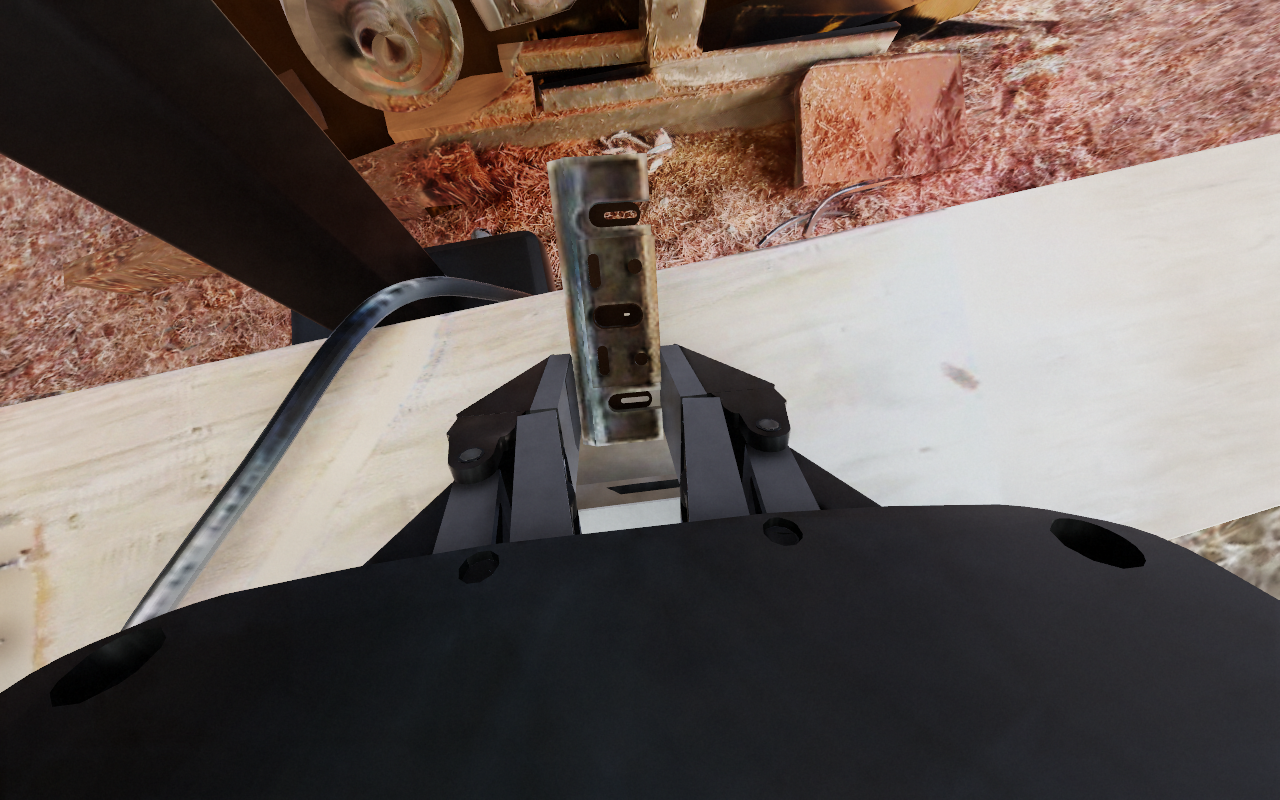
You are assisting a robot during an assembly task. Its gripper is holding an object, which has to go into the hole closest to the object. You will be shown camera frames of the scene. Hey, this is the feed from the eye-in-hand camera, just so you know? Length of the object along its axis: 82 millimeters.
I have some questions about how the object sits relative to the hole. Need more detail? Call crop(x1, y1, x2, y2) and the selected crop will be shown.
crop(390, 90, 850, 550)
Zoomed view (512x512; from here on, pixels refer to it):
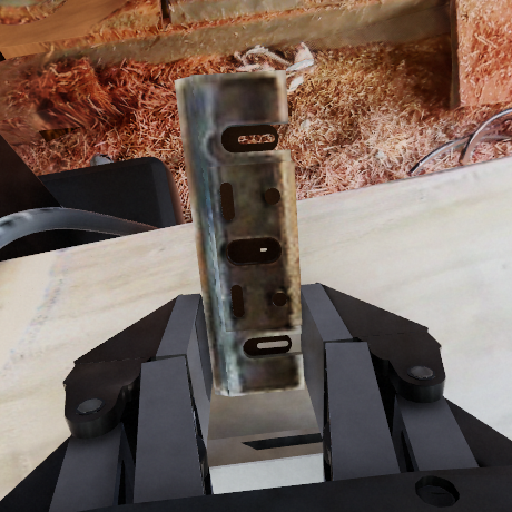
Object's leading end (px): (259, 391)
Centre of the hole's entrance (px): (288, 441)
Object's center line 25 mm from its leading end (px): (252, 309)
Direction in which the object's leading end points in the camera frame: [0.07, 0.95, 0.31]
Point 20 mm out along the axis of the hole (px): (283, 381)
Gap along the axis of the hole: 16.6 mm
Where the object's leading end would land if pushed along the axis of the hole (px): (264, 440)
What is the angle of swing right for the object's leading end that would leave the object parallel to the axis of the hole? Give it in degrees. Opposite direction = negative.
1
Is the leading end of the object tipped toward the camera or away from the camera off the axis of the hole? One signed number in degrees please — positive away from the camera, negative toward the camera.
-1
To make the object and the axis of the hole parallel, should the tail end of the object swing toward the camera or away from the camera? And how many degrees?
1° toward
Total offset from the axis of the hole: 7.4 mm
